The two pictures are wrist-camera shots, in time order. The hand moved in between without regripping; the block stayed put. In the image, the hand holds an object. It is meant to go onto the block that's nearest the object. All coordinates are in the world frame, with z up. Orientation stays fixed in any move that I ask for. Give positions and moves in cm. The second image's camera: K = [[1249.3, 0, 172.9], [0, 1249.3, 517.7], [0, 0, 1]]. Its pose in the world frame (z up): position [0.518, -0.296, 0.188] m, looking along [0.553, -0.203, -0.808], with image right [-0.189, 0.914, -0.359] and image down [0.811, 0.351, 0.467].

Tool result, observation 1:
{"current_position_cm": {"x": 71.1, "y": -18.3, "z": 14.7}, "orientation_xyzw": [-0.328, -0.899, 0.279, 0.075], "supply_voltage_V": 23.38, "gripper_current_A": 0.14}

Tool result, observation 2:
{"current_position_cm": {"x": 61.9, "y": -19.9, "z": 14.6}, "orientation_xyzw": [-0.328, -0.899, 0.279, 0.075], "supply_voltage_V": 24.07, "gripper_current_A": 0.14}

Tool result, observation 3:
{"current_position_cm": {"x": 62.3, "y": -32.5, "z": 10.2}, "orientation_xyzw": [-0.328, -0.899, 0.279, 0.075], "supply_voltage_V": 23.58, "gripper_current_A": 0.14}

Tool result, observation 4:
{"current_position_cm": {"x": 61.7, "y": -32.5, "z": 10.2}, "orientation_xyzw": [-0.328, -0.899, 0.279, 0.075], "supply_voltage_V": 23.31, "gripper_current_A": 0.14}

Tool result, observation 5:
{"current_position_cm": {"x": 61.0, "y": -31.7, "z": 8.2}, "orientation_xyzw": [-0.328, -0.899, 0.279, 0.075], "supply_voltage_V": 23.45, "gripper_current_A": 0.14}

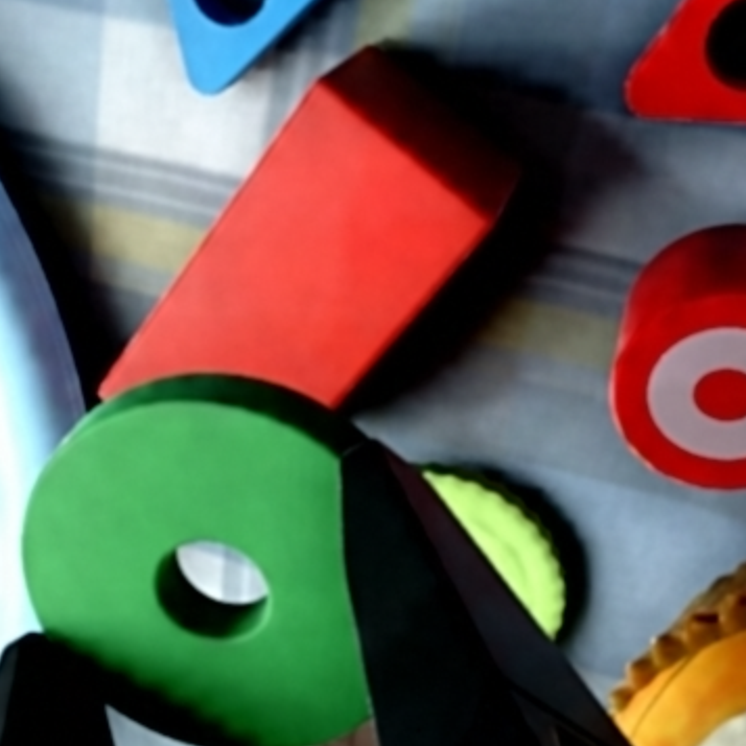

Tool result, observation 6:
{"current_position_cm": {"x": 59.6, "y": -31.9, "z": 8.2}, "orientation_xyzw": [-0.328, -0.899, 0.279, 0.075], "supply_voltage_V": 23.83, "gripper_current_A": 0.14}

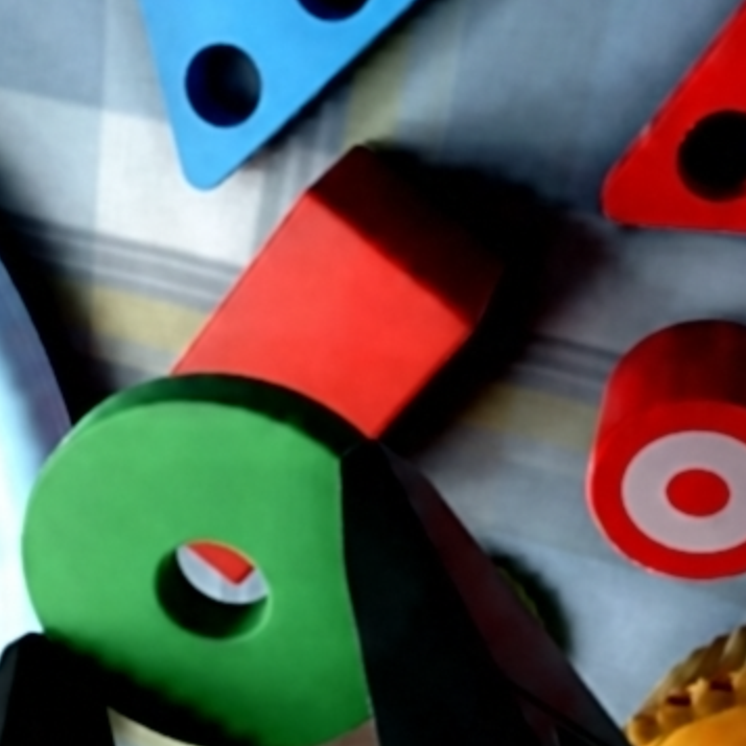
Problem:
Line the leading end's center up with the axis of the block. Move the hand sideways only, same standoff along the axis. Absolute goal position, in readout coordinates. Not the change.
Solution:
{"x": 60.3, "y": -32.8, "z": 8.2}
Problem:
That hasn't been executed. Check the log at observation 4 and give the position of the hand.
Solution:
{"x": 61.7, "y": -32.5, "z": 10.2}
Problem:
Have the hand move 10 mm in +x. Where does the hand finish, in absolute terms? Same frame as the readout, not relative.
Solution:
{"x": 60.6, "y": -31.9, "z": 8.2}
